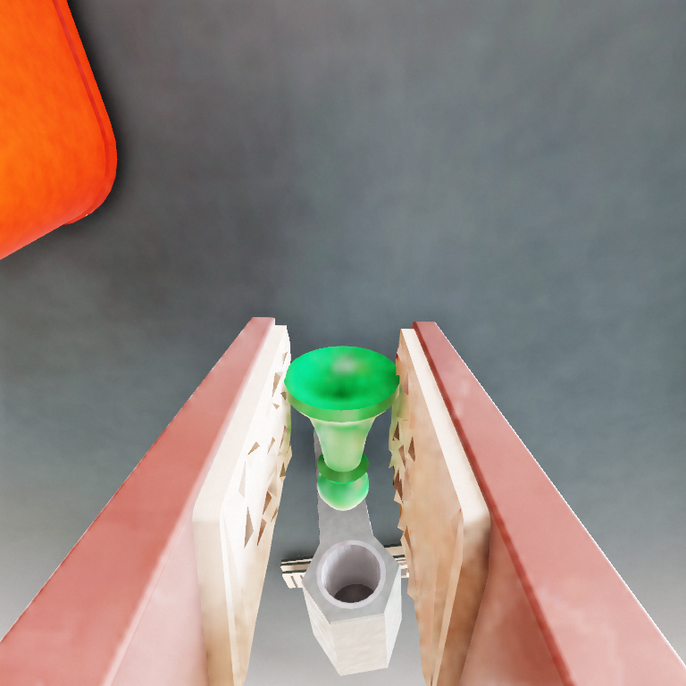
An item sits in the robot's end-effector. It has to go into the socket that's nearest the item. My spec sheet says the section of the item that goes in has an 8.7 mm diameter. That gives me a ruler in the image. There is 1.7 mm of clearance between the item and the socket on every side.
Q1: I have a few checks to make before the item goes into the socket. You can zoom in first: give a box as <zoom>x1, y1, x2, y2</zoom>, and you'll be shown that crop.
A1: <zoom>210, 330, 520, 640</zoom>
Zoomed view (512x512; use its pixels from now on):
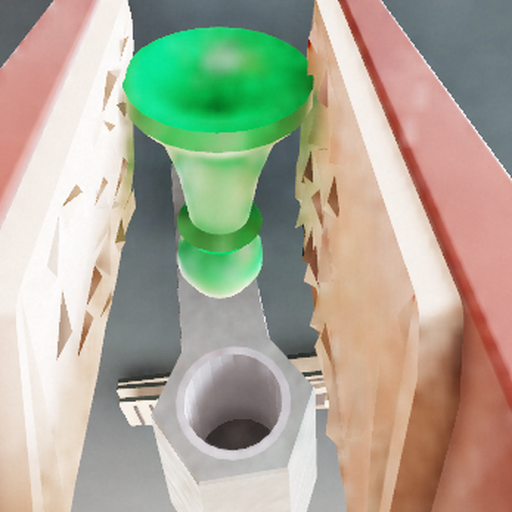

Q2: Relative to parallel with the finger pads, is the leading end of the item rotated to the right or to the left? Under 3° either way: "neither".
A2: neither

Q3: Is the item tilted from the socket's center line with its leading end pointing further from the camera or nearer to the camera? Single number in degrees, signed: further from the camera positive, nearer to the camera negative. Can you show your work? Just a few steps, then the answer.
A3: If it were straight, the item would be seen about 38° from end-on
It's seen about 41° from end-on
Its tail end leans 41 - 38 = 3° further from the camera, so its leading end points nearer to the camera
So: -3

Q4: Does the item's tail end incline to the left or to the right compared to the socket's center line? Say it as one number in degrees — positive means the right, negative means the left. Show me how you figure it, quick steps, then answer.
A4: Leading end at (220, 280)
20 mm back along its center line: (218, 130)
If it were straight, that would be at (203, 140)
The difference has a component of 16.8 px to the right
At about 10.84 px/mm, that's 16.8 / 10.84 = 1.5 mm
Its tail end leans asin(1.5 / 20) = 4° that way, so its leading end points to the left
So: 4
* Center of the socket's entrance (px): (233, 399)
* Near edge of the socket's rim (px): (239, 450)
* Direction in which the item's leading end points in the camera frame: [0.01, 0.87, 0.48]

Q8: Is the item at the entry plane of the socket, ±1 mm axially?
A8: No
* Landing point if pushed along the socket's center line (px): (234, 399)
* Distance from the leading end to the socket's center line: 0.2 mm
